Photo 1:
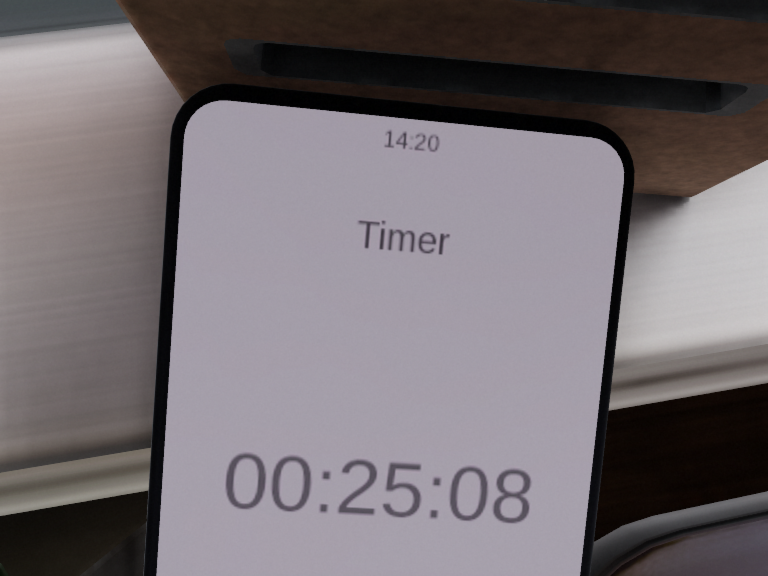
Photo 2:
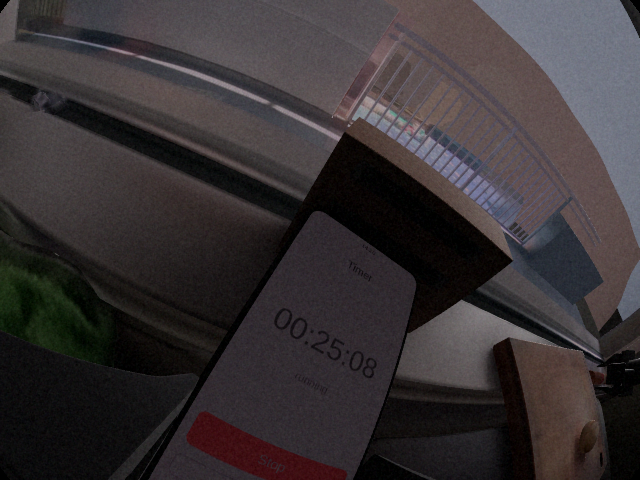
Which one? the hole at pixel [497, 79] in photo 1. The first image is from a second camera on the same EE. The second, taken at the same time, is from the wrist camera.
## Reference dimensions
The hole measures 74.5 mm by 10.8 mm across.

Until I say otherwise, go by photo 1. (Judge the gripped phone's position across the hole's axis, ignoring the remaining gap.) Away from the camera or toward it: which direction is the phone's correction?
Toward the camera.
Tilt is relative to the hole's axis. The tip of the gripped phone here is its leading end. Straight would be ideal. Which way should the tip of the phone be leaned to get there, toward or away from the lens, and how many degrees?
Away from the lens, 11°
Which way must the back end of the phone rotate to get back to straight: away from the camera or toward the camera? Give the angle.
Toward the camera, 11°
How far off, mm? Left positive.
13.3 mm
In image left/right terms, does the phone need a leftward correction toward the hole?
No
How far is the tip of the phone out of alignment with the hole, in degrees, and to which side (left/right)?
2 degrees, right
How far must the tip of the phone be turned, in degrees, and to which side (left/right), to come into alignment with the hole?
2 degrees, left
